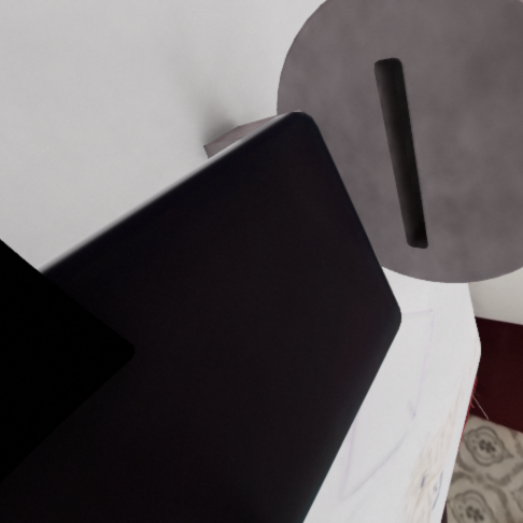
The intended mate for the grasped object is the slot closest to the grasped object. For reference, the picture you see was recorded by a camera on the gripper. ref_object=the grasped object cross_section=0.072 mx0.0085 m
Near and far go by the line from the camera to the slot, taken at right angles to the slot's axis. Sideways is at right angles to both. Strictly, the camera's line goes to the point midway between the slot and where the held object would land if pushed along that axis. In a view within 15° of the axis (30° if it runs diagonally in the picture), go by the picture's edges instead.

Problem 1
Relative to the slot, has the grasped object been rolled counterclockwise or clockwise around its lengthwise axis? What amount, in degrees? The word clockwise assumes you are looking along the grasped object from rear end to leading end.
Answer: counterclockwise, 9°

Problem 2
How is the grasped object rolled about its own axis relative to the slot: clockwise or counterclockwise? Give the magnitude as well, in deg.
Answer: counterclockwise, 9°

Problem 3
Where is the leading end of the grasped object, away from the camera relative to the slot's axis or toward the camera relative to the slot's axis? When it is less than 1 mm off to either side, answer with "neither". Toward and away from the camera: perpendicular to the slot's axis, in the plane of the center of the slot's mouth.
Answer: toward

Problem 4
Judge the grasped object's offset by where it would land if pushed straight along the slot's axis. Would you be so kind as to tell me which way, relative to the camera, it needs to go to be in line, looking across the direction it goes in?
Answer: Away from the camera
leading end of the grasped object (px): (356,230)
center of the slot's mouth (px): (404,170)
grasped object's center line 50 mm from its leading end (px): (233,388)
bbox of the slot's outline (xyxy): [375, 59, 427, 248]
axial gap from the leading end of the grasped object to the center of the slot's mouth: 0.0386 m
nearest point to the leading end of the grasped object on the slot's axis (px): (354,235)
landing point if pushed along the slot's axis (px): (407,165)
